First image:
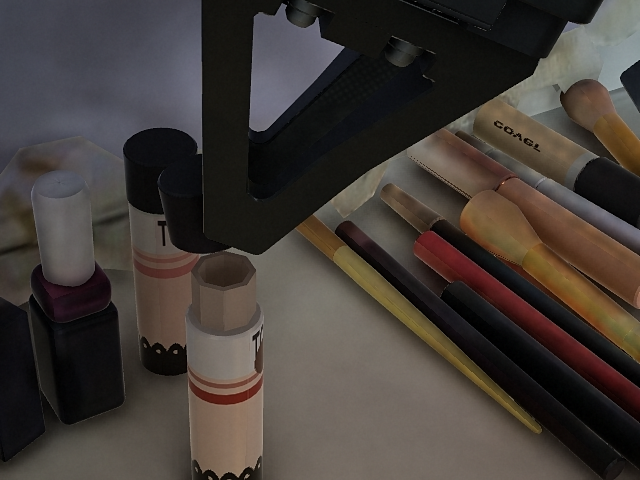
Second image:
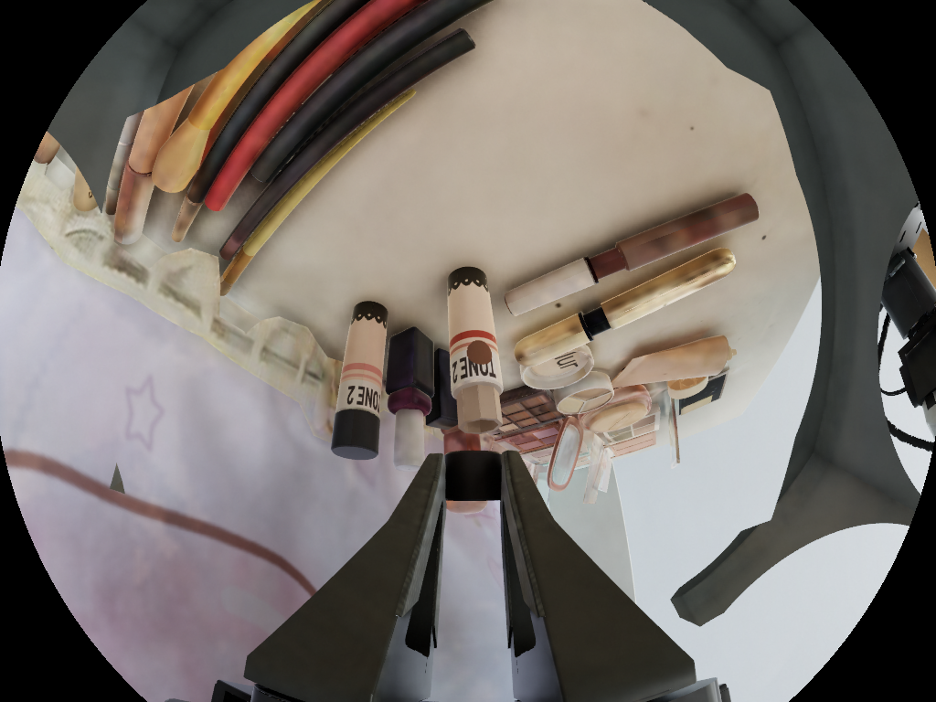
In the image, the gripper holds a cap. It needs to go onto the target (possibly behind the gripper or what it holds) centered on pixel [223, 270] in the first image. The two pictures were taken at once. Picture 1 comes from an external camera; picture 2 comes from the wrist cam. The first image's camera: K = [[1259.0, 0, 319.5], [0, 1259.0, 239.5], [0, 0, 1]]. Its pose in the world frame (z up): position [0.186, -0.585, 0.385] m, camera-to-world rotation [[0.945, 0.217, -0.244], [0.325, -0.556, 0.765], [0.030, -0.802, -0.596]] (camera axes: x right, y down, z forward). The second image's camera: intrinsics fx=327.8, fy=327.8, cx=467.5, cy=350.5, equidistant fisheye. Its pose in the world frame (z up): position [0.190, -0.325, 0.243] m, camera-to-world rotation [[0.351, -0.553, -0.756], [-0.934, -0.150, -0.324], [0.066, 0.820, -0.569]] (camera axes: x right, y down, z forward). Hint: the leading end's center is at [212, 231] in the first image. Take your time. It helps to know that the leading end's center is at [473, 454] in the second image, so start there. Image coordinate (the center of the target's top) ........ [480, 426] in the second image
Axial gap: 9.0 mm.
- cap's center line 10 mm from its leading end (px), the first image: [204, 195]
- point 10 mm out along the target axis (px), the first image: [223, 236]
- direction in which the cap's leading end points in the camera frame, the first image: [0.13, 0.83, 0.54]
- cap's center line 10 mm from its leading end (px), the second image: [473, 483]
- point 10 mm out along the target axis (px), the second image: [483, 454]
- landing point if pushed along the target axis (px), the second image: [471, 429]
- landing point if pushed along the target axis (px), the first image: [212, 262]
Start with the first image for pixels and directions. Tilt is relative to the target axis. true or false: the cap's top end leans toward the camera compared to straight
false
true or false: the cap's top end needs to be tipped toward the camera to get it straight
true
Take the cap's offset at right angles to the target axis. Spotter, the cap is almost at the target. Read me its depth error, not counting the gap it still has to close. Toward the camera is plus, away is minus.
-3.2 mm
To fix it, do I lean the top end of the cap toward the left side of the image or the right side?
Right side
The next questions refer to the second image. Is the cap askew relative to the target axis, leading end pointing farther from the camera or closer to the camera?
closer
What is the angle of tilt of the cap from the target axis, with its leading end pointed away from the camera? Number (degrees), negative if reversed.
-9
